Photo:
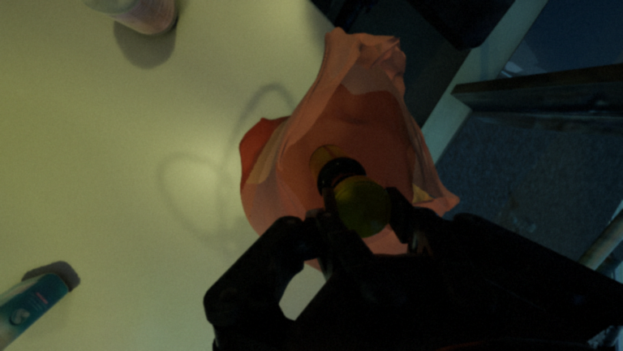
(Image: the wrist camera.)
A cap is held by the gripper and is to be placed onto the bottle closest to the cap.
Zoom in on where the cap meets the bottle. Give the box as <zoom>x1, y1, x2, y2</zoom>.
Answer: <zoom>300, 130, 410, 240</zoom>
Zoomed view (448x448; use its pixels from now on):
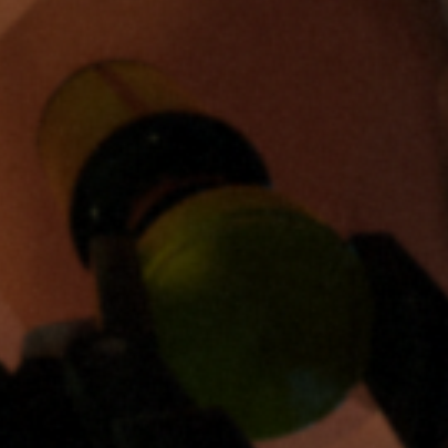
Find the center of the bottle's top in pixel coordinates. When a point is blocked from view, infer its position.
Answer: (203, 254)
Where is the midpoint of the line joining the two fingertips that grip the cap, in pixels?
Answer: (235, 285)
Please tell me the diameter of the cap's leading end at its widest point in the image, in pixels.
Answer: 229 px
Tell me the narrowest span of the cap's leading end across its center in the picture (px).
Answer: 203 px
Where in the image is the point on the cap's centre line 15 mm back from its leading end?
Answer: (254, 334)
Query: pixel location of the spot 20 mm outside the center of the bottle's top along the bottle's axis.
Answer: (231, 291)
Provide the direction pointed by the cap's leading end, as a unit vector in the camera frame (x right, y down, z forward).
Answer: [-0.02, -0.33, 0.95]
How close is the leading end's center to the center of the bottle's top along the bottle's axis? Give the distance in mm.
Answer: 35 mm
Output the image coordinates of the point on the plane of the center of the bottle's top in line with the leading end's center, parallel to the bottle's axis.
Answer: (186, 228)
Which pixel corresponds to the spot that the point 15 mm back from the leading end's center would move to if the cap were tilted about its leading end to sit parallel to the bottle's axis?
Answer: (263, 330)
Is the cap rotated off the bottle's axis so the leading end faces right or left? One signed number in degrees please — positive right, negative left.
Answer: 5
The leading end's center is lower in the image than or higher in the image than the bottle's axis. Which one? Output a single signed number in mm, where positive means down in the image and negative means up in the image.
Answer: -6
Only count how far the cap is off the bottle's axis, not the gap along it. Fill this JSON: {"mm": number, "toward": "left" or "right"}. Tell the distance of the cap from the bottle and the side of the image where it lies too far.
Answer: {"mm": 4, "toward": "left"}
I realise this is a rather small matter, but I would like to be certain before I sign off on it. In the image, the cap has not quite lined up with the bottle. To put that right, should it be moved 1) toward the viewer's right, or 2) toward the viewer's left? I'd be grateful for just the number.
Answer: 1
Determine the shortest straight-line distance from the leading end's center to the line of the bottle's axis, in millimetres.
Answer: 7 mm
